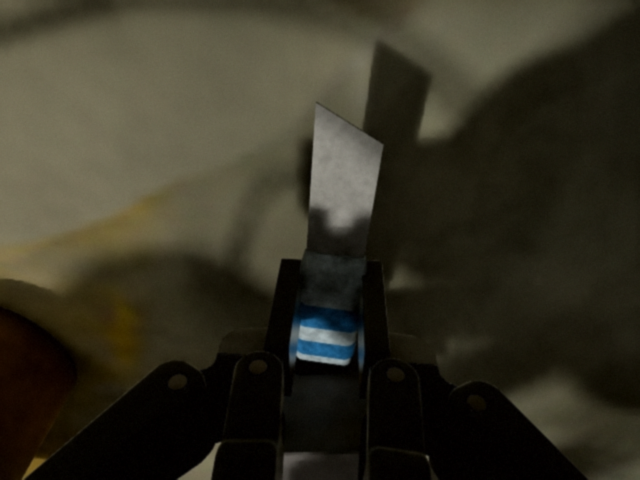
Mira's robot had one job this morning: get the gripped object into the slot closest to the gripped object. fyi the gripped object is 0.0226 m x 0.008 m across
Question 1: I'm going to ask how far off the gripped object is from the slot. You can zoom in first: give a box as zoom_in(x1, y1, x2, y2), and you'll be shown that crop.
zoom_in(200, 170, 430, 400)
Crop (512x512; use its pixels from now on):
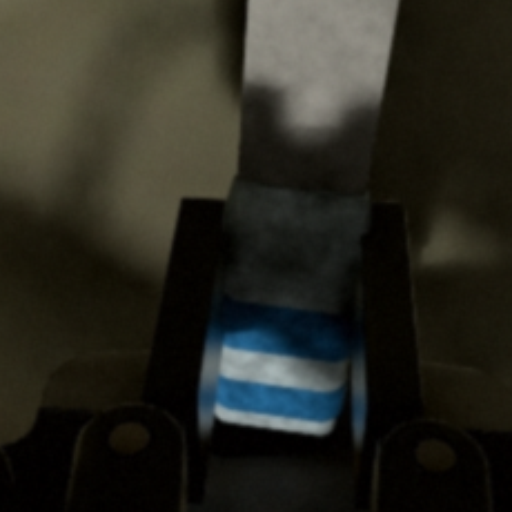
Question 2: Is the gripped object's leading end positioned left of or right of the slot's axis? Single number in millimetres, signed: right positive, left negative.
0
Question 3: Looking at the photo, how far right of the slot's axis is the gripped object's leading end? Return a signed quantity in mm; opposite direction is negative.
0
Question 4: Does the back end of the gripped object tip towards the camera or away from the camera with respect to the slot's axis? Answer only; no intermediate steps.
towards
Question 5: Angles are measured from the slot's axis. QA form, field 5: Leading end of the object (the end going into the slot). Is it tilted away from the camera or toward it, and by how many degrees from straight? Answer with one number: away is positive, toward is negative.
3°
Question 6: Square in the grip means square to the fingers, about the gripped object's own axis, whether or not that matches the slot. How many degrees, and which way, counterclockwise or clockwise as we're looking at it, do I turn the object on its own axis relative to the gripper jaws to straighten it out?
4 degrees counterclockwise
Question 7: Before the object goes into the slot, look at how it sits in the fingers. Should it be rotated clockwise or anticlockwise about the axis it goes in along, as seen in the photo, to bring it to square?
It should be rotated anticlockwise.
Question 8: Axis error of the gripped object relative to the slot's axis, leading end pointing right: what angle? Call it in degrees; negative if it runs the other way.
-10
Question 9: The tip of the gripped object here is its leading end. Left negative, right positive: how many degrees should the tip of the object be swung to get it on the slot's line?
10°
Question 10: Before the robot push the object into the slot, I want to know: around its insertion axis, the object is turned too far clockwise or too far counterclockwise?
Too far clockwise
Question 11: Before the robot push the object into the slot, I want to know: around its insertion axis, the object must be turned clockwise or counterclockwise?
Counterclockwise
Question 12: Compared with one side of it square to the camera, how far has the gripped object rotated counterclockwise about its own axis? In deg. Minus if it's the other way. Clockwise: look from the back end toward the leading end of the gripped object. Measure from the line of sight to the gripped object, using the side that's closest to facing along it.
-1
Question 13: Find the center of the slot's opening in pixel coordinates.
(273, 434)
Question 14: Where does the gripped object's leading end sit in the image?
(273, 420)
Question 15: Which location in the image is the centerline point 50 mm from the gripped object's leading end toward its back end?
(299, 202)
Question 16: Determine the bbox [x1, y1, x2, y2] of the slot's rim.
[206, 411, 340, 457]
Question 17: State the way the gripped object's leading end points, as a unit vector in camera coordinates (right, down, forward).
[-0.07, 0.78, 0.62]
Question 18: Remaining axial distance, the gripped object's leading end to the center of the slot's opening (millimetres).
4 mm
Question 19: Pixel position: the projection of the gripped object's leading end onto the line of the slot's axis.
(270, 418)
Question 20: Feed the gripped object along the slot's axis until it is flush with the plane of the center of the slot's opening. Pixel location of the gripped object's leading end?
(276, 435)
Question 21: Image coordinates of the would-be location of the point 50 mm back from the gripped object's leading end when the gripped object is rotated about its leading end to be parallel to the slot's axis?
(238, 198)
